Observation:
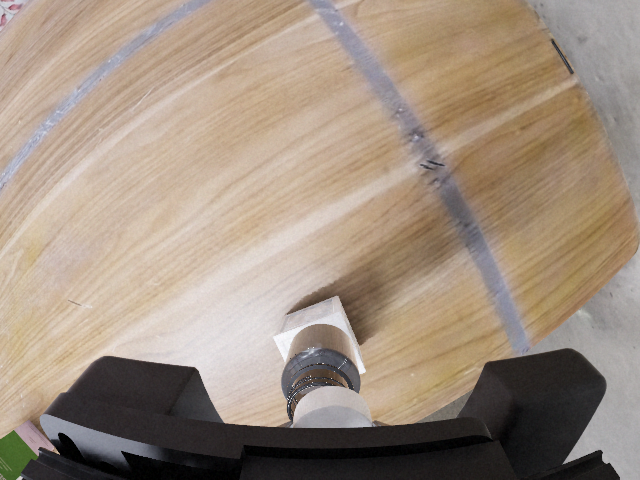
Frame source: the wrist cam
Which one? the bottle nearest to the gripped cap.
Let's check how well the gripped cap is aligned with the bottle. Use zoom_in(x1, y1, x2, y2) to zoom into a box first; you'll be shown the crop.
zoom_in(250, 290, 440, 480)
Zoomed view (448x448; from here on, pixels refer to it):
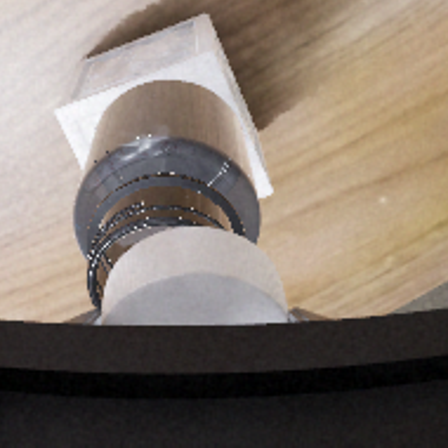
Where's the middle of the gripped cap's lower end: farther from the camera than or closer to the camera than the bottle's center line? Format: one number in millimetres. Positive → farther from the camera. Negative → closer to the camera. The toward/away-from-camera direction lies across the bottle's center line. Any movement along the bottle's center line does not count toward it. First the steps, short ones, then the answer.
Leading end at [193, 302], bottle at [164, 285]
Gap along the axis ≈ 4.2 mm
Pushed straight on, it lands at [193, 291]
Its miss has a component of 5.8 px farther from the camera
Scale that way ≈ 3.81 px/mm
Offset = 5.8 / 3.81 = 1.5 mm
=> 1.5
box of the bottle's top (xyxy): [86, 219, 243, 346]
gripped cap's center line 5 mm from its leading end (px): [194, 315]
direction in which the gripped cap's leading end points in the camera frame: [0.01, -0.04, 1.00]
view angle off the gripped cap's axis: 33 degrees
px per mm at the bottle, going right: 4.8
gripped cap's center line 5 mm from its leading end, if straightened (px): [194, 315]
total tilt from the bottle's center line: 1 degree
